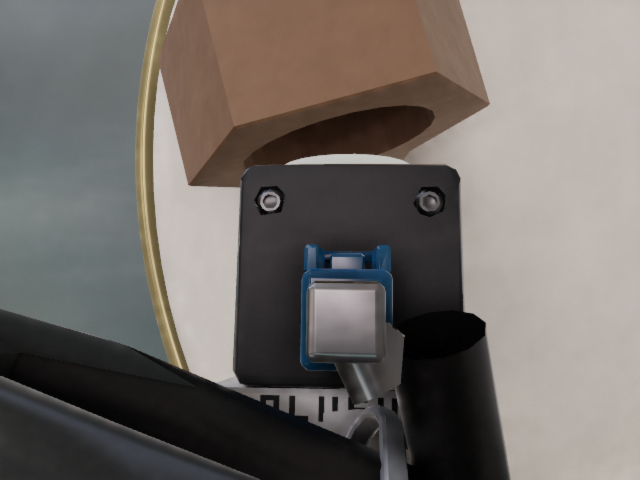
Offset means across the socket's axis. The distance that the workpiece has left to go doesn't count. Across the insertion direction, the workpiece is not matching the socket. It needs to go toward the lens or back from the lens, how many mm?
Toward the lens, 11 mm.

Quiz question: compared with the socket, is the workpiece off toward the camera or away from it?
Away from it

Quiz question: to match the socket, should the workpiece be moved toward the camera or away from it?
Toward it

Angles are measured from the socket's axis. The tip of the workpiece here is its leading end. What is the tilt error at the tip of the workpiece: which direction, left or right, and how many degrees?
Right, 14.4°
